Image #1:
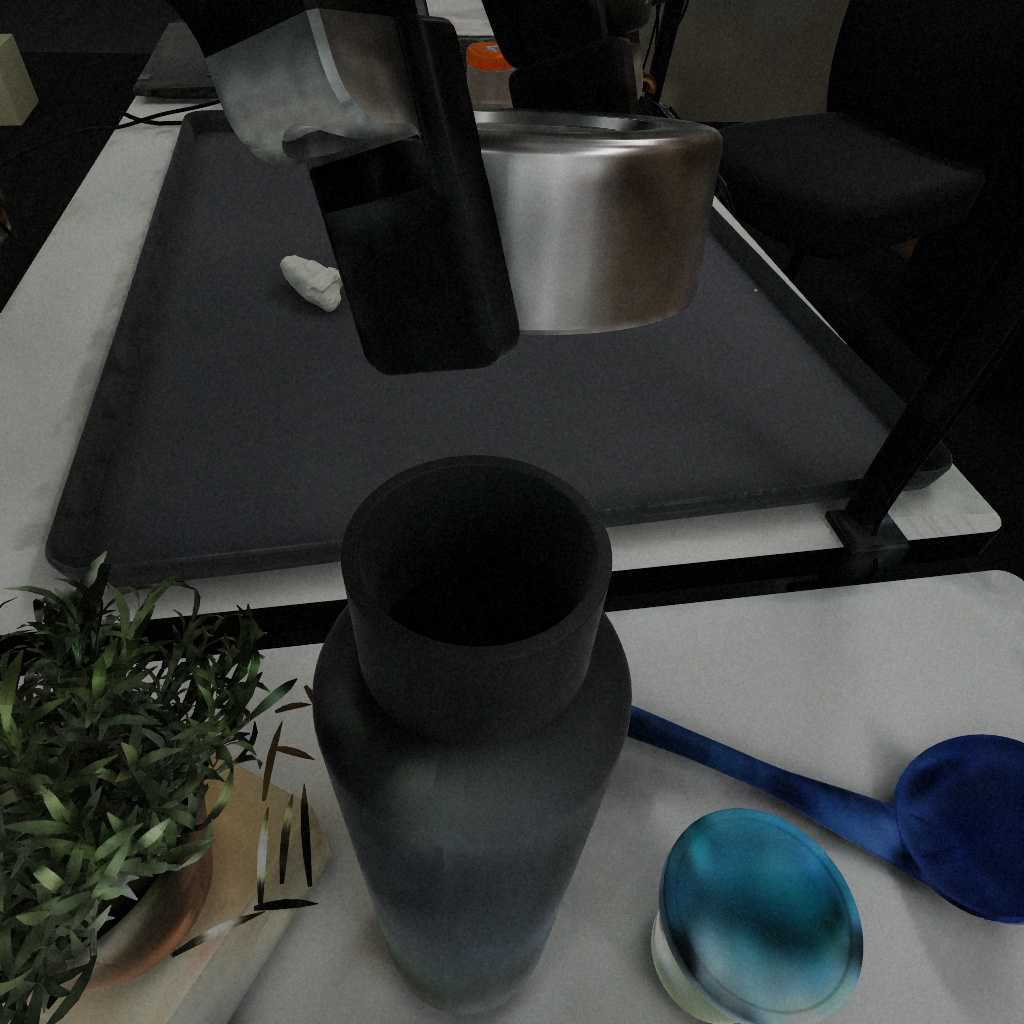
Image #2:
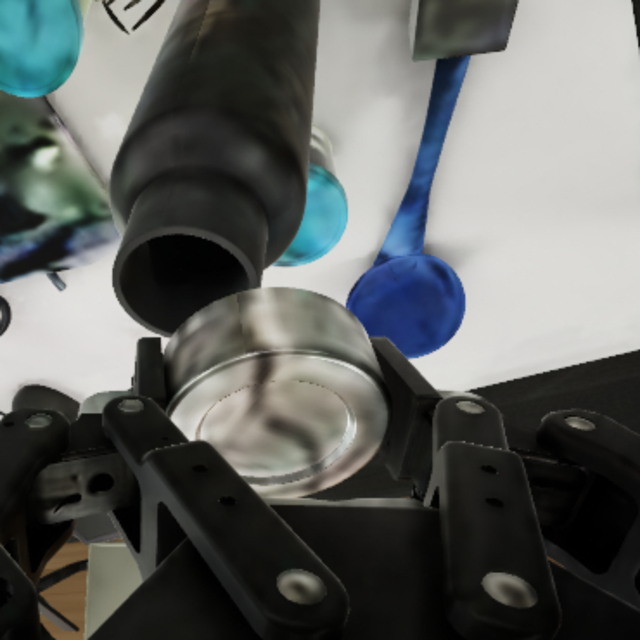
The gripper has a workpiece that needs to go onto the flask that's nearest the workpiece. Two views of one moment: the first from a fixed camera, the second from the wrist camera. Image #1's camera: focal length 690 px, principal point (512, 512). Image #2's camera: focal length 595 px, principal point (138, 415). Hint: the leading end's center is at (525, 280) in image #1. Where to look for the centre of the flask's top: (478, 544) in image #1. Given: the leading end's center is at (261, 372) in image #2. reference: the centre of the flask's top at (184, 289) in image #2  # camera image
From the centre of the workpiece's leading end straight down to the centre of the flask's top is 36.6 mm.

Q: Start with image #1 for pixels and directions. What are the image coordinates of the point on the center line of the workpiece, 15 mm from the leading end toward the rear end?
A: (528, 181)

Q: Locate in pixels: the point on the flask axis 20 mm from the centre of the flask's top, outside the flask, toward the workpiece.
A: (480, 461)

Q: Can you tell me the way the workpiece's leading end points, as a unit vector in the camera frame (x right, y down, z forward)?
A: [-0.03, 0.83, 0.55]

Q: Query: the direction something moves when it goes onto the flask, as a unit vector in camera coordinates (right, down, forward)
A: [-0.05, 0.69, 0.72]

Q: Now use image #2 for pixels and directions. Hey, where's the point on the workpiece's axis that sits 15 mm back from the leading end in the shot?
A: (269, 413)

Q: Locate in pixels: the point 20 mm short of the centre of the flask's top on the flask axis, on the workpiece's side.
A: (173, 334)

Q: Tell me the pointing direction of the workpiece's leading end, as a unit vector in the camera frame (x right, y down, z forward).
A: [0.01, -0.73, 0.69]

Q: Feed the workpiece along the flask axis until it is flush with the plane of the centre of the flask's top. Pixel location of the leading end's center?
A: (271, 282)

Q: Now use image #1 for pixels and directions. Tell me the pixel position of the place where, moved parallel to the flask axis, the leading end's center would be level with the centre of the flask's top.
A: (513, 446)

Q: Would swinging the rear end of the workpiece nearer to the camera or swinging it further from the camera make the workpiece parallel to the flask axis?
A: nearer

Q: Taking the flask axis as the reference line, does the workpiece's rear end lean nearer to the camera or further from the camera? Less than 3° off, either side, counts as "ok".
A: further

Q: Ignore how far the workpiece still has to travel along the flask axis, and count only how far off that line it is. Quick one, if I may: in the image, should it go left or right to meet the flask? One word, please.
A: left

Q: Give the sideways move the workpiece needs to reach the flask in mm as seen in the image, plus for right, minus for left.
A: -6 mm

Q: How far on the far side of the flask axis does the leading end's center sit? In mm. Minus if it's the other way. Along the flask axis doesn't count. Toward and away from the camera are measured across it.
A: 27

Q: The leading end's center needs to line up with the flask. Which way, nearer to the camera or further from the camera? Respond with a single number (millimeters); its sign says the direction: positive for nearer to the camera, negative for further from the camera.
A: 27
